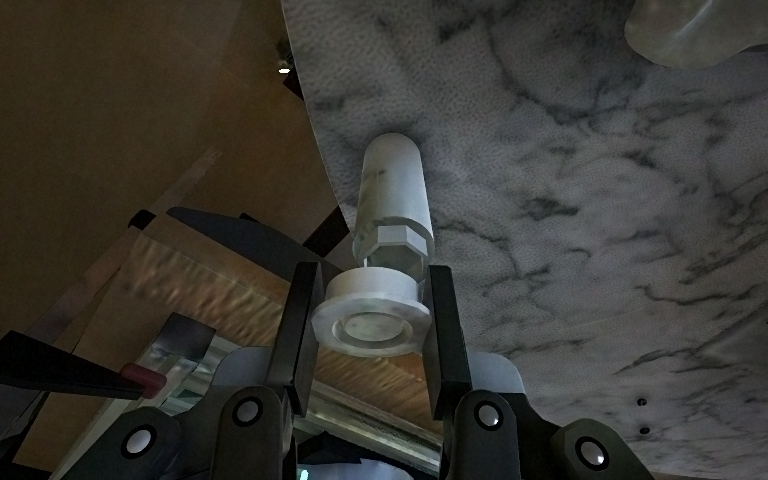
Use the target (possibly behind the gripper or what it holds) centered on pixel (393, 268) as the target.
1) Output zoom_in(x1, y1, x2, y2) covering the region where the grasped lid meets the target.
zoom_in(270, 190, 440, 360)
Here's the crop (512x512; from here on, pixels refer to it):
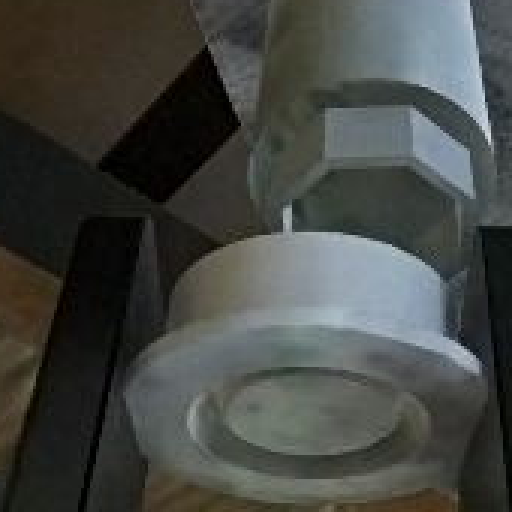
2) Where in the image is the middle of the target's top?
(373, 235)
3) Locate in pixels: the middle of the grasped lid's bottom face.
(313, 314)
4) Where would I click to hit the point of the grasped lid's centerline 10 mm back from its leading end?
(310, 406)
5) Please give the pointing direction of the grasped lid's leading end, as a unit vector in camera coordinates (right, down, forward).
[0.01, -0.76, 0.65]
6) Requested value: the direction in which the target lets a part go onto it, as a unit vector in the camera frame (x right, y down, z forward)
[0.01, -0.61, 0.79]
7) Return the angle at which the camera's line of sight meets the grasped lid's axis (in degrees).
58°
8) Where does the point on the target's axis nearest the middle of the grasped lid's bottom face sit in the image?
(374, 307)
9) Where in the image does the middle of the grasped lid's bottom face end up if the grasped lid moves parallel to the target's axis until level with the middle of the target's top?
(316, 242)
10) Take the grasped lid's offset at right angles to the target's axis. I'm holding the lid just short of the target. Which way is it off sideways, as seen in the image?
Left.
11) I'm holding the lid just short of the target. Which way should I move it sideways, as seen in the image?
Right.
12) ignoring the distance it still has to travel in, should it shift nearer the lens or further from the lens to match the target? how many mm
nearer the lens, 1.1 mm
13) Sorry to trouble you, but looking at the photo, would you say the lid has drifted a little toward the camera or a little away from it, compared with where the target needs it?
away
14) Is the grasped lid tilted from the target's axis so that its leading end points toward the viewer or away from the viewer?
Toward
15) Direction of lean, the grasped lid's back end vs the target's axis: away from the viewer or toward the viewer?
Away
